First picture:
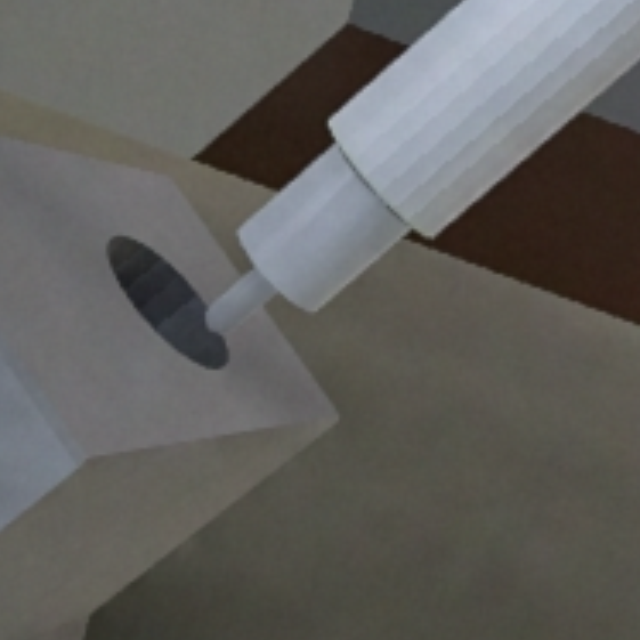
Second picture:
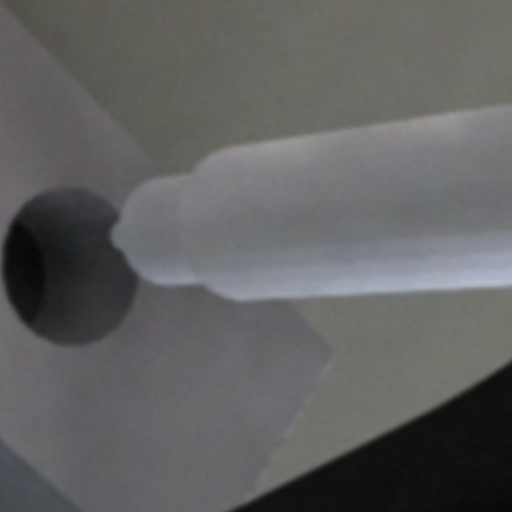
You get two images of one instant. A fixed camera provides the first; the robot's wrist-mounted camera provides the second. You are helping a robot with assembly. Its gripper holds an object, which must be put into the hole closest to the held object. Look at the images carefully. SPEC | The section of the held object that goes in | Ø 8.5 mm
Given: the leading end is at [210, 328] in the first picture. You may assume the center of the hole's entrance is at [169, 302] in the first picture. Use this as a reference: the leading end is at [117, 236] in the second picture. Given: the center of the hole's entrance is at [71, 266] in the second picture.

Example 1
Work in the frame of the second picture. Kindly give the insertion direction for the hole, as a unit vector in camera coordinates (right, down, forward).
[-0.69, 0.07, 0.72]

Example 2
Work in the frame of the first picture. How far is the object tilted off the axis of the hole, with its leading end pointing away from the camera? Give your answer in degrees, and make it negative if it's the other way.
-1

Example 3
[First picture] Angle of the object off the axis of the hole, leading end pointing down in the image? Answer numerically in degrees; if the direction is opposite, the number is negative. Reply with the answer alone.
2

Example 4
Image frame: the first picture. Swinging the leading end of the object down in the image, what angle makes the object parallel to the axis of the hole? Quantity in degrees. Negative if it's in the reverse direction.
-2

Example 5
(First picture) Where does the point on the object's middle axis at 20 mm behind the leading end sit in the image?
[401, 161]

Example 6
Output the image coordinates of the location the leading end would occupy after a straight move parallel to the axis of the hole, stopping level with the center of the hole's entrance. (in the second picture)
[105, 238]

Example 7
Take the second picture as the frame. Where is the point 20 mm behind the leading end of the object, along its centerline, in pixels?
[256, 222]

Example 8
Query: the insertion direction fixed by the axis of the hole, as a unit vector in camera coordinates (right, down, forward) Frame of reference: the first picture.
[-0.79, 0.60, 0.15]

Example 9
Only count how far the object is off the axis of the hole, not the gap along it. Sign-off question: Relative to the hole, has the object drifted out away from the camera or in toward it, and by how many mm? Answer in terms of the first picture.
In toward the camera, 2 mm

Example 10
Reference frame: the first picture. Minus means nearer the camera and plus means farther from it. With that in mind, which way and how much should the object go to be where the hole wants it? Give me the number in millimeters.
+2 mm

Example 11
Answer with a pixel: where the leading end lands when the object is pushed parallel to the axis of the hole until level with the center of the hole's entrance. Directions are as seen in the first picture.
[192, 343]

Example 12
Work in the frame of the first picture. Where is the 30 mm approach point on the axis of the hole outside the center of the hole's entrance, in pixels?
[463, 63]
